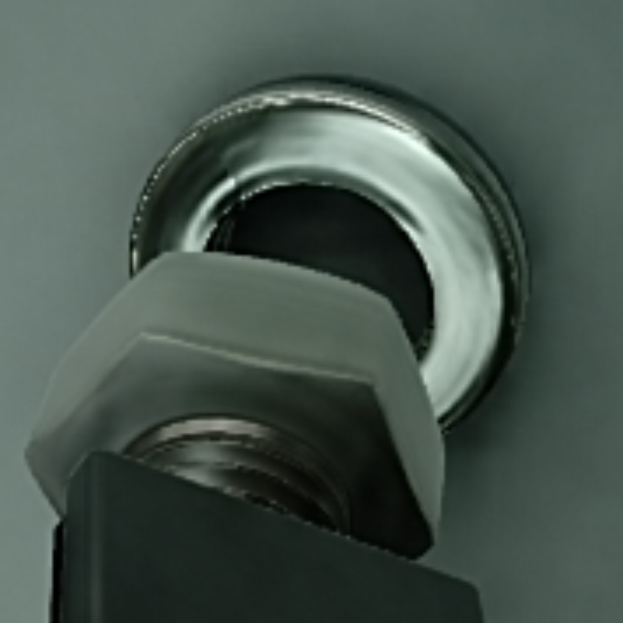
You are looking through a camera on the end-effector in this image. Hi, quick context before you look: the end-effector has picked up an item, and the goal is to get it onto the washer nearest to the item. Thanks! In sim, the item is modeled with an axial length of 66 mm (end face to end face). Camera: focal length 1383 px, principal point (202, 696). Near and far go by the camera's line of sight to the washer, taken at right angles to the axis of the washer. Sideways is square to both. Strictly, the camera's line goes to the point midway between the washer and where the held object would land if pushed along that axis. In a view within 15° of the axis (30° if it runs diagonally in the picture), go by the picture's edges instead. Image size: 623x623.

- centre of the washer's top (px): (314, 298)
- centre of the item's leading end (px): (250, 404)
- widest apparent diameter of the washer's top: 405 px
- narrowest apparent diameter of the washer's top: 357 px
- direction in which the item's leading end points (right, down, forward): [0.17, -0.79, 0.58]
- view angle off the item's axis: 42°
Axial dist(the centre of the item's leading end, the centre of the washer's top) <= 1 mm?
no
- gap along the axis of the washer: 15.5 mm
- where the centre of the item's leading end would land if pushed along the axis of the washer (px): (300, 313)
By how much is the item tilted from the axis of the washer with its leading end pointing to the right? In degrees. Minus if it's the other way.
-11
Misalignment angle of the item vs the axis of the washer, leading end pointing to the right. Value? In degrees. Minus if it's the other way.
-11
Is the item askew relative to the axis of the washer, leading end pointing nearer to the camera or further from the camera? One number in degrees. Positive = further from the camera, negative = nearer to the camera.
-4
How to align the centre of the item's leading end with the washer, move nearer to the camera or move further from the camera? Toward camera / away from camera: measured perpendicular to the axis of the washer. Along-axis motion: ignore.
nearer
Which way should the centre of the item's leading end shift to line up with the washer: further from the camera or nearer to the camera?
nearer
